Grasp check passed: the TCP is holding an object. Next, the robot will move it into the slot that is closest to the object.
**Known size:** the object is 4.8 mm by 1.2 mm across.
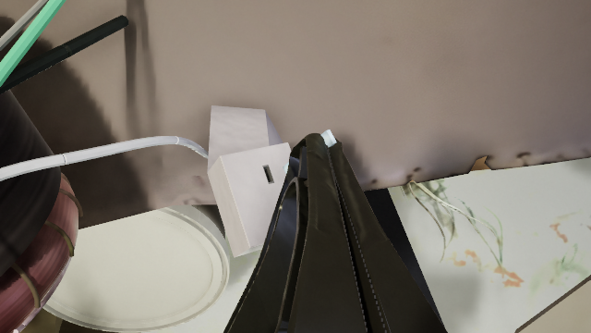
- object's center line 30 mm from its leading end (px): (328, 137)
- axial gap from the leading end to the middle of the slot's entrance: 2.7 mm
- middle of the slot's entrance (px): (268, 174)
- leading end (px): (286, 172)

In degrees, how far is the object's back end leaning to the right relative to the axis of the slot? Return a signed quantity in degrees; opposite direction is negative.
0
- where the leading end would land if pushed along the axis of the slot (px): (283, 175)
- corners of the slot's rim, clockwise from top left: (263, 167), (268, 166), (273, 181), (268, 182)
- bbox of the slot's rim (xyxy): [263, 166, 273, 182]
